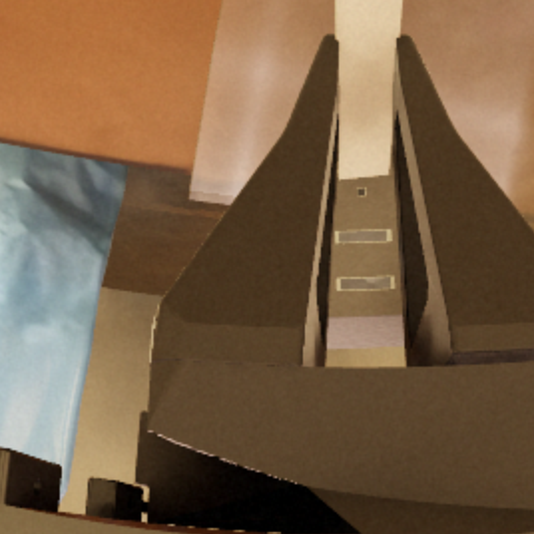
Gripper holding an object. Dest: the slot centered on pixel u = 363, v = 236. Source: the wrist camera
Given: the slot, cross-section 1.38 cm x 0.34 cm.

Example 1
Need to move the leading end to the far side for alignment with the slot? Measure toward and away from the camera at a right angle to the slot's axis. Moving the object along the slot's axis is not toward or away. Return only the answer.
no
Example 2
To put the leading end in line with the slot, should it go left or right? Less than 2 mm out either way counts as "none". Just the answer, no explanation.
none
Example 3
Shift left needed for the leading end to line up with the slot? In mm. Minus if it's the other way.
+0.1
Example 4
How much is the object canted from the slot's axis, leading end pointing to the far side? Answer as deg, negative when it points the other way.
-5
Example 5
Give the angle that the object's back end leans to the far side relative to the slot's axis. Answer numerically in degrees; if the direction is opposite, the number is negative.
+5
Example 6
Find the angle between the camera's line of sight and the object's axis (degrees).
34°
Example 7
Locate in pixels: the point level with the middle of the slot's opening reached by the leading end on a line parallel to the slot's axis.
[363, 217]
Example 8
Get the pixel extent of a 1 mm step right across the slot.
3.5
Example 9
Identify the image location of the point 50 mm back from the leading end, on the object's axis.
[365, 35]
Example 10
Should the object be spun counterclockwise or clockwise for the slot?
Clockwise
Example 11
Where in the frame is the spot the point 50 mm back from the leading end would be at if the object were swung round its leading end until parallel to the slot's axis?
[363, 50]
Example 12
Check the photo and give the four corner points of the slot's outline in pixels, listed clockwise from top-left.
[338, 231], [387, 230], [388, 240], [339, 242]
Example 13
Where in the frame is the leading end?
[363, 173]
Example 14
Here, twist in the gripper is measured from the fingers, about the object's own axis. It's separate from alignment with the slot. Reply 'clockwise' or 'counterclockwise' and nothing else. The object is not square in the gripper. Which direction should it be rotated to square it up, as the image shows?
clockwise
